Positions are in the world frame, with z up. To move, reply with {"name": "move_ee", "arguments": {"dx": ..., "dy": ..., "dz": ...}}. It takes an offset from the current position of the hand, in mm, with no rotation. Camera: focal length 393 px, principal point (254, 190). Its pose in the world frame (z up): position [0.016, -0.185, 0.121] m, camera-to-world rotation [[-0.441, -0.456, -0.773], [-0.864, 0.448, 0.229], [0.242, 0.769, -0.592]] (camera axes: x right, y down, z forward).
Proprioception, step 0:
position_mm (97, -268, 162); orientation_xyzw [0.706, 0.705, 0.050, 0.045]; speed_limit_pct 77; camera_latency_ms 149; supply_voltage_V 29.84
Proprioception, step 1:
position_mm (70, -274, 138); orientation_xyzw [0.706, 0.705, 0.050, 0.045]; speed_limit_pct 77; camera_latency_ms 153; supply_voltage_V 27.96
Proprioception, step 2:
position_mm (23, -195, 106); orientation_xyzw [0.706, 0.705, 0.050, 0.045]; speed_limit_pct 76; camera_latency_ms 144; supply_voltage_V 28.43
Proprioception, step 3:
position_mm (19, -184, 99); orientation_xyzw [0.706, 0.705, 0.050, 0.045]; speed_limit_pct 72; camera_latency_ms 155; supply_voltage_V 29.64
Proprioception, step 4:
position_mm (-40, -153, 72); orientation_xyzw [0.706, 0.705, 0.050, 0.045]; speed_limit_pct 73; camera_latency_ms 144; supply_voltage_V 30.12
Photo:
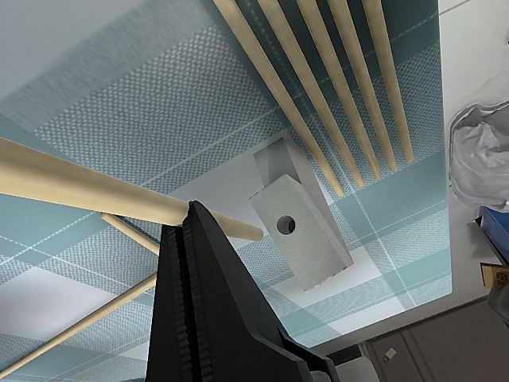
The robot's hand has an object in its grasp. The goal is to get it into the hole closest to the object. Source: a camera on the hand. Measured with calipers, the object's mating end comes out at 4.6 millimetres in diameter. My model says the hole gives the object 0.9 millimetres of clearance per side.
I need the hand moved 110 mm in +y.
{"name": "move_ee", "arguments": {"dx": 0, "dy": 110, "dz": 0}}

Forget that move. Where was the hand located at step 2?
(23, -195, 106)
